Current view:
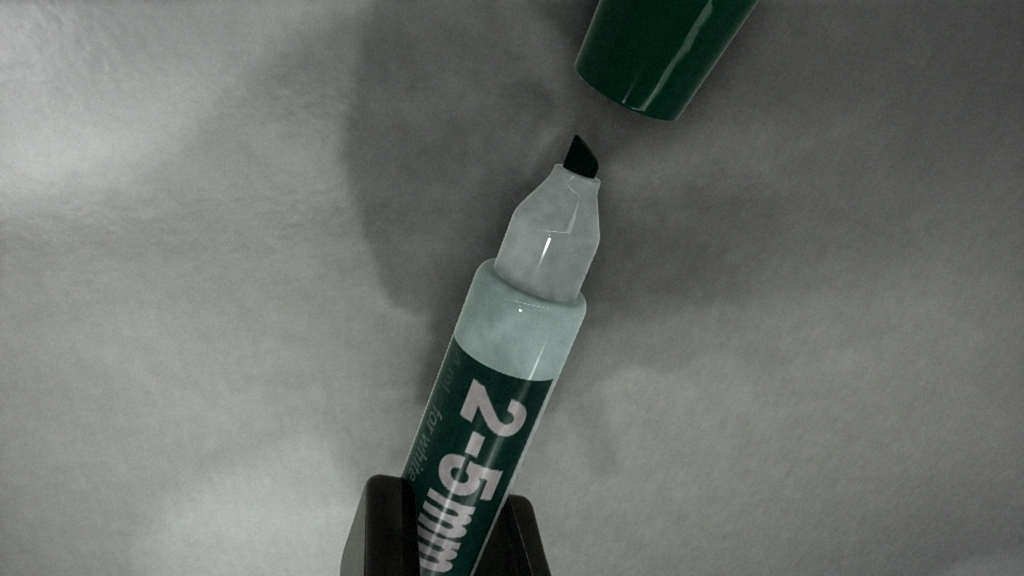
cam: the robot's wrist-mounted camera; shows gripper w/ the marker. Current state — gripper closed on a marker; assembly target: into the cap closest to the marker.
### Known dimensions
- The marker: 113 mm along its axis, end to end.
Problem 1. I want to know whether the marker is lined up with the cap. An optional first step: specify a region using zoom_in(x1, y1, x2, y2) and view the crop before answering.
zoom_in(430, 30, 790, 390)
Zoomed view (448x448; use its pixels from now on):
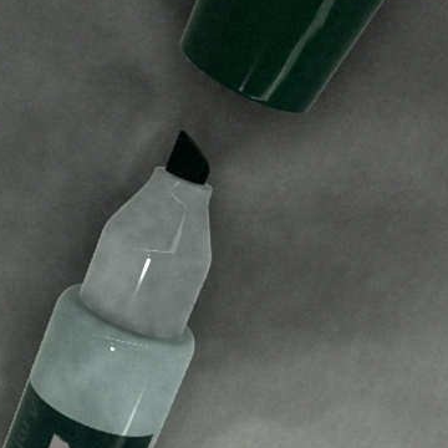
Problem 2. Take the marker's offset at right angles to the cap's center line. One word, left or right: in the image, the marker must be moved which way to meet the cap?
right
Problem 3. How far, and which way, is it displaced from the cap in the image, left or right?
2 mm left
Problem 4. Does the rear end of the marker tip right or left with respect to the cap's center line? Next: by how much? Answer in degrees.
right, 6.0°
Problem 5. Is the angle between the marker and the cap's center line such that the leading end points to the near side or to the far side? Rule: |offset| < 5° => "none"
far side
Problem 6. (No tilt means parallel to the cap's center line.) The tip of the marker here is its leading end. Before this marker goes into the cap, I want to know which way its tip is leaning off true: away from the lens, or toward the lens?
Away from the lens
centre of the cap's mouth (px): (244, 76)
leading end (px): (192, 133)
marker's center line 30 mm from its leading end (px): (99, 369)
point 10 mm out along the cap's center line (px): (201, 156)
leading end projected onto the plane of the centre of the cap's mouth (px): (225, 68)
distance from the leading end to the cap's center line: 2 mm
